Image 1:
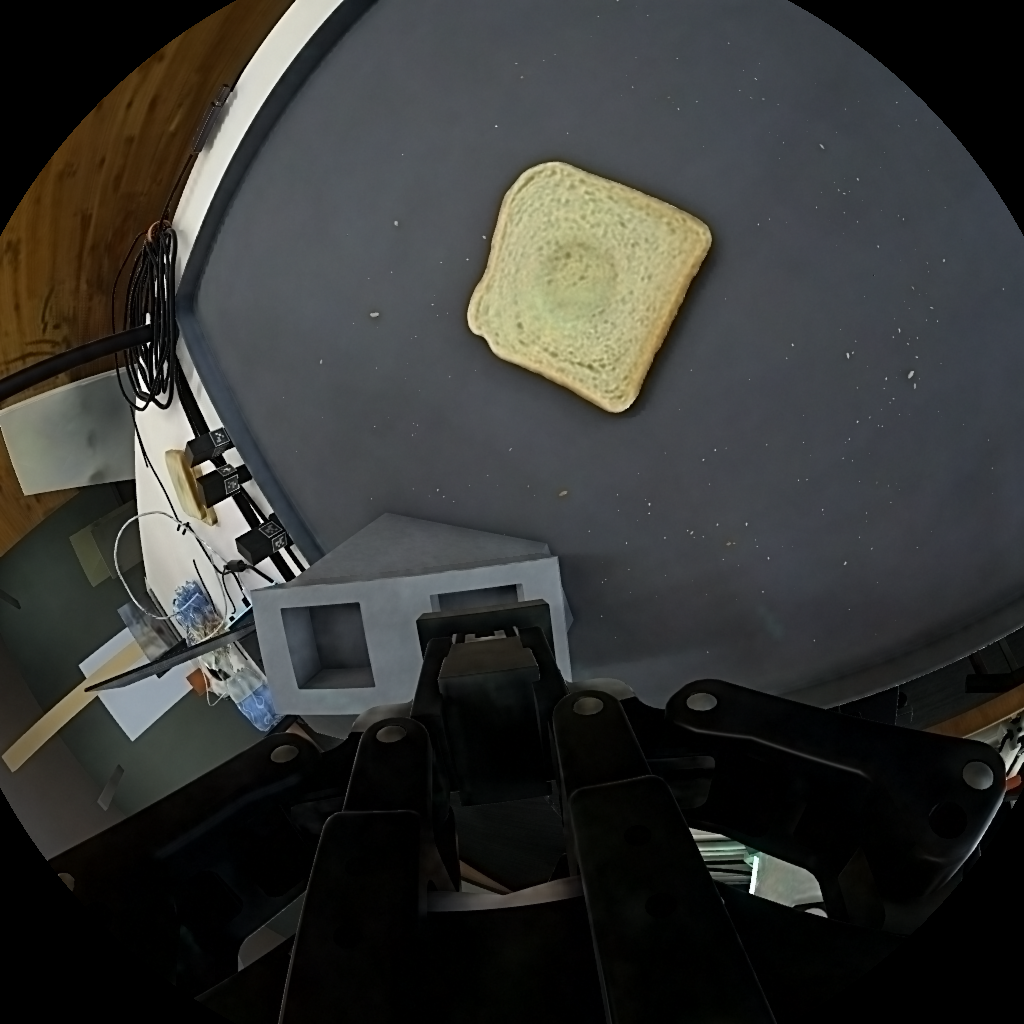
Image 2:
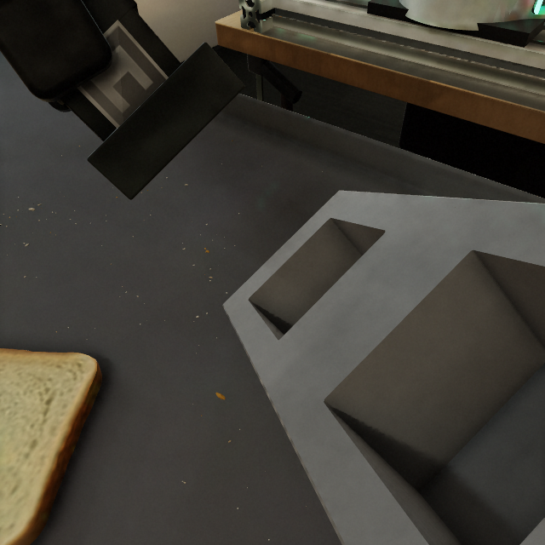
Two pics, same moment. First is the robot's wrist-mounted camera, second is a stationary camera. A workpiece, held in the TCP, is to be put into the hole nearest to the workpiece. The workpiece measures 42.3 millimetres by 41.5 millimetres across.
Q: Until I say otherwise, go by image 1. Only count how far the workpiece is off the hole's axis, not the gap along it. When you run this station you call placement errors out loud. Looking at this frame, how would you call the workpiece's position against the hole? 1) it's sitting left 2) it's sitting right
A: 2
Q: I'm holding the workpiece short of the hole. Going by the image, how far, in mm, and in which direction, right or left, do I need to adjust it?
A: 2 mm, left
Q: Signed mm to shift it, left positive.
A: 2 mm
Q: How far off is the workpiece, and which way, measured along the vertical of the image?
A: 3 mm toward the top
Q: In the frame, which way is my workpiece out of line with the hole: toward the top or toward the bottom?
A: top
